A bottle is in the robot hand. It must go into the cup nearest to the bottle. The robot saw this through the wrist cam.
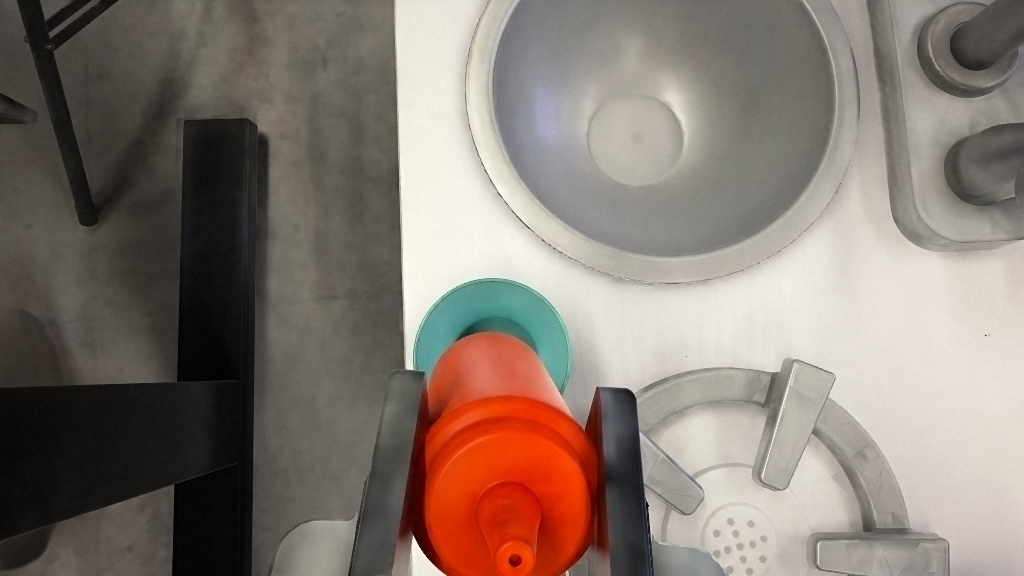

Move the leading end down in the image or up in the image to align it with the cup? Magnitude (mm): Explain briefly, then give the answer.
Leading end at [489, 390], cup at [492, 356]
Gap along the axis ≈ 8.3 mm
Pushed straight in, it lands at [489, 390]
Its miss has a component of 33.5 px down in the image
Scale that way ≈ 3.3 px/mm
Offset = 33.5 / 3.3 = 10.2 mm
Answer: up, 10.2 mm
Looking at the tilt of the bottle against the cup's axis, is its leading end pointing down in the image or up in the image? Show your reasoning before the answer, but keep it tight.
Leading end at [489, 390]
50 mm back along its center line: [497, 438]
If it were straight, that would be at [484, 394]
The difference has a component of 44.5 px down in the image
At about 4.55 px/mm, that's 44.5 / 4.55 = 9.8 mm
Its upper end leans asin(9.8 / 50) = 11° that way, so its leading end points up in the image
Answer: up
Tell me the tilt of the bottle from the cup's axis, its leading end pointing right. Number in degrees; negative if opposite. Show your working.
Leading end at [489, 390]
50 mm back along its center line: [497, 438]
If it were straight, that would be at [484, 394]
The difference has a component of 12.1 px right
At about 4.49 px/mm, that's 12.1 / 4.49 = 2.7 mm
Its upper end leans asin(2.7 / 50) = 3° that way, so its leading end points left
Answer: -3
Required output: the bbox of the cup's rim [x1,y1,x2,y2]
[417, 282, 568, 432]
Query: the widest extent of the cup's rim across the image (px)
153 px
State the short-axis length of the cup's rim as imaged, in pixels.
150 px
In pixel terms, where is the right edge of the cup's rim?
[568, 356]
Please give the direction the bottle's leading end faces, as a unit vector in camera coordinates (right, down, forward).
[-0.07, -0.07, 1.00]
